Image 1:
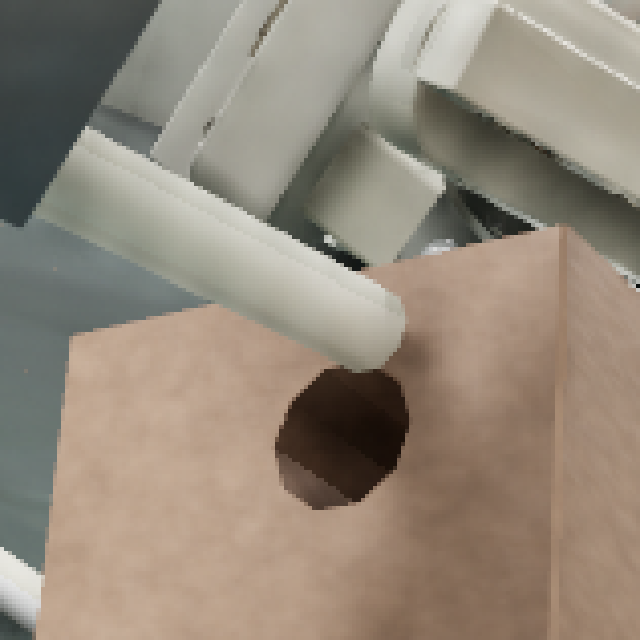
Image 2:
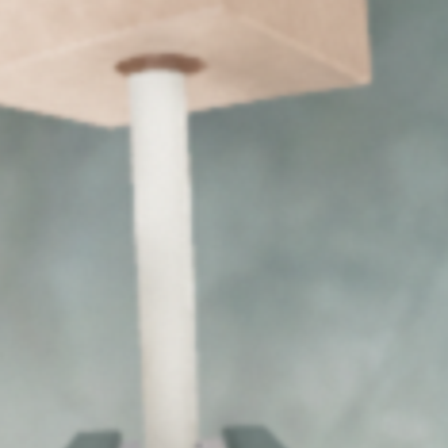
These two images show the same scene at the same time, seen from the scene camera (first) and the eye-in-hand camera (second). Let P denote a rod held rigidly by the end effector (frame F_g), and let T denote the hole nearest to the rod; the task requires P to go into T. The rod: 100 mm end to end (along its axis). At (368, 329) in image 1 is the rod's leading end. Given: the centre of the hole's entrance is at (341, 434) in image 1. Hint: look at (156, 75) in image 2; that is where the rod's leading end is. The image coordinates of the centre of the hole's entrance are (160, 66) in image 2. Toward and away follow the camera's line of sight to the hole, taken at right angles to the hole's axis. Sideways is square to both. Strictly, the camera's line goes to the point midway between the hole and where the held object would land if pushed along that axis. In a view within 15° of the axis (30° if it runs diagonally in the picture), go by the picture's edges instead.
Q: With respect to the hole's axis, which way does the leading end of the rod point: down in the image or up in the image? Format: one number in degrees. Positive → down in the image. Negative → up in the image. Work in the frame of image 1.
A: -7
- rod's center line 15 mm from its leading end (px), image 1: (209, 247)
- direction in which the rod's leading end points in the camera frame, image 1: [0.57, 0.28, 0.77]
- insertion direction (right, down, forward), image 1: [0.51, 0.39, 0.76]
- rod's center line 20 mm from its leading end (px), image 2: (165, 275)
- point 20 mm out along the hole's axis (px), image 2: (168, 253)
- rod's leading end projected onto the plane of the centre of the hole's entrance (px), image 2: (155, 50)
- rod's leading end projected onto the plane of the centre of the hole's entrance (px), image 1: (391, 347)
